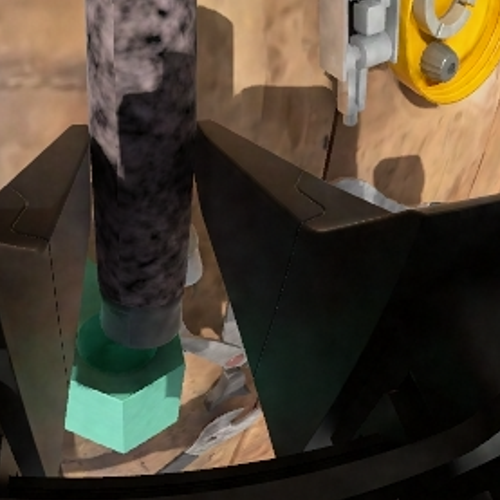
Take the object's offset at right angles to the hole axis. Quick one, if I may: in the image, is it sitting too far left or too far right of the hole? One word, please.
right
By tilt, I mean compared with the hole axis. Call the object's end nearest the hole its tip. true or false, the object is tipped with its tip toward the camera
true
